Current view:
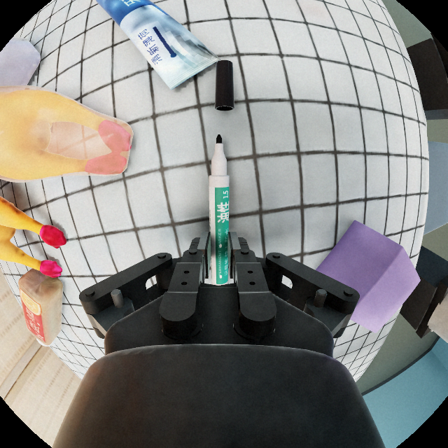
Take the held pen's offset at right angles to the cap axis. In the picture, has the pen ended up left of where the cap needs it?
Yes
